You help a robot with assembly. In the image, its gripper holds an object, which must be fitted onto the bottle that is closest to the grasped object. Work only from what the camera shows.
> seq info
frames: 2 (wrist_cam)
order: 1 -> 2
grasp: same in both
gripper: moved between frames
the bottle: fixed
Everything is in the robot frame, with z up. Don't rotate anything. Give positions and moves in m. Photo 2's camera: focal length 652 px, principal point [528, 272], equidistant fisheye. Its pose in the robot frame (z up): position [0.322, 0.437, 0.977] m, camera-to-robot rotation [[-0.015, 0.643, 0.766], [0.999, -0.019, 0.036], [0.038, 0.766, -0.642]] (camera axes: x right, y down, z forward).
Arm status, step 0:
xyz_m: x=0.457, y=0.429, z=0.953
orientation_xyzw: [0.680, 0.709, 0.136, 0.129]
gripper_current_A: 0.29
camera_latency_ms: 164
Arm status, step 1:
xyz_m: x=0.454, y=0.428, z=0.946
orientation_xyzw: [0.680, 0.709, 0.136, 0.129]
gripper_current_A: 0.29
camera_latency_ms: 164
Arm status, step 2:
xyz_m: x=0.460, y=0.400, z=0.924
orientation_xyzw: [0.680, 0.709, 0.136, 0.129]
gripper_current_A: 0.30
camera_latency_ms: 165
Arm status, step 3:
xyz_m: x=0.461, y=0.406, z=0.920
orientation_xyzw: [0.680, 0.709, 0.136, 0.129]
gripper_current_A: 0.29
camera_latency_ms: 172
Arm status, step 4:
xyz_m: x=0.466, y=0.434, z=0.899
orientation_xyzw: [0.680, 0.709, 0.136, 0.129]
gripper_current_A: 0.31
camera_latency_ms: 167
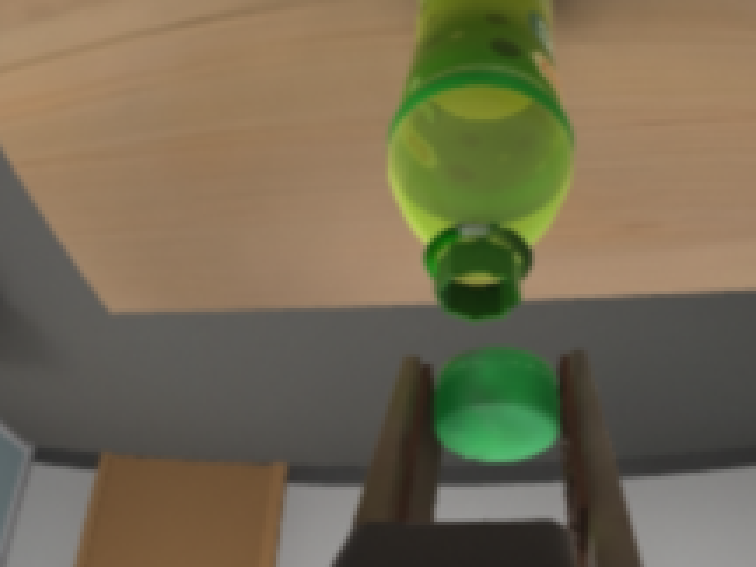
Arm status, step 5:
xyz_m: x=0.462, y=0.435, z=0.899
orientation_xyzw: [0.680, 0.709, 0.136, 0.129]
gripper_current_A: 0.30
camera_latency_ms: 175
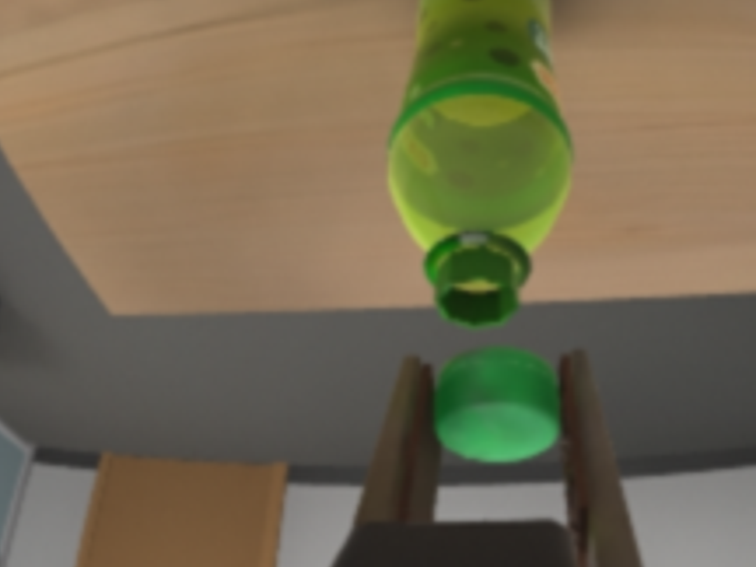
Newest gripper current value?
0.30 A
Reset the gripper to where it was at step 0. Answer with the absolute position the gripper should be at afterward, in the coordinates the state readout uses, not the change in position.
x=0.457, y=0.429, z=0.953
